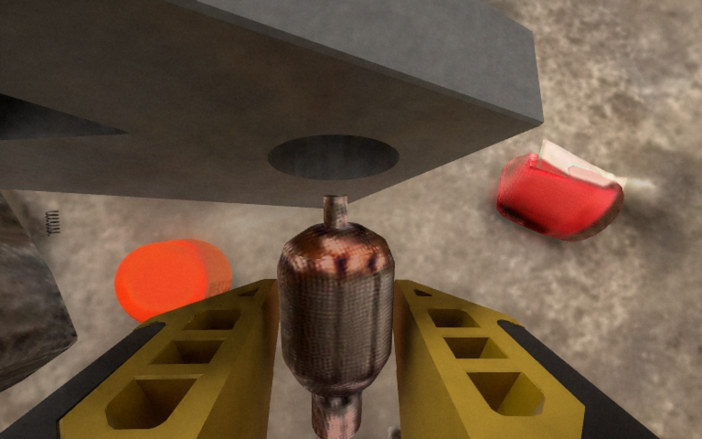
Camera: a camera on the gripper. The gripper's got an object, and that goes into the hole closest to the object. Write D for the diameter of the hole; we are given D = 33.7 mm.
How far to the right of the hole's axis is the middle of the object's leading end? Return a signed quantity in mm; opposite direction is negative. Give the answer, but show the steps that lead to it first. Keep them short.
Leading end at (335, 195), hole at (334, 162)
Gap along the axis ≈ 7.2 mm
Pushed straight in, it lands at (334, 170)
Its miss has a component of 0.5 px to the right
Scale that way ≈ 3.63 px/mm
Offset = 0.5 / 3.63 = 0.1 mm
So: +0.1
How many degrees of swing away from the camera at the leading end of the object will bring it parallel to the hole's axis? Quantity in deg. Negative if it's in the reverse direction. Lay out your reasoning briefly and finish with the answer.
If it were straight, the object would be seen about 77° from end-on
It's seen about 97° from end-on
Its rear end leans 97 - 77 = 20° further from the camera, so its leading end points nearer to the camera
So: +20
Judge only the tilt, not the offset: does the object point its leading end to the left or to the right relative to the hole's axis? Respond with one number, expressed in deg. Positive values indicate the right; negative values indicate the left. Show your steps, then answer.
Leading end at (335, 195)
50 mm back along its center line: (336, 350)
If it were straight, that would be at (339, 383)
The difference has a component of 2.5 px to the left
At about 3.45 px/mm, that's 2.5 / 3.45 = 0.7 mm
Its rear end leans asin(0.7 / 50) = 1° that way, so its leading end points to the right
So: +1
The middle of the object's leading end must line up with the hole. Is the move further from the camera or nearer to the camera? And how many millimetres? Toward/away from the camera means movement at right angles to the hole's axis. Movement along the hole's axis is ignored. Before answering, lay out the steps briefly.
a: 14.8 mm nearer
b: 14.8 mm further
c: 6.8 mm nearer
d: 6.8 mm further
Leading end at (335, 195), hole at (334, 162)
Gap along the axis ≈ 7.2 mm
Pushed straight in, it lands at (334, 170)
Its miss has a component of 8.0 px further from the camera
Scale that way ≈ 1.18 px/mm
Offset = 8.0 / 1.18 = 6.8 mm
So: c
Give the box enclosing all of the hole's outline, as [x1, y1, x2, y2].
[267, 134, 399, 180]
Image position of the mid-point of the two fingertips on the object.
(337, 287)
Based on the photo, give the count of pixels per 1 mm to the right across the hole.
3.8
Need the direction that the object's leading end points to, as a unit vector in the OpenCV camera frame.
[0.01, -0.98, -0.21]
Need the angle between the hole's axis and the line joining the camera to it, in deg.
71
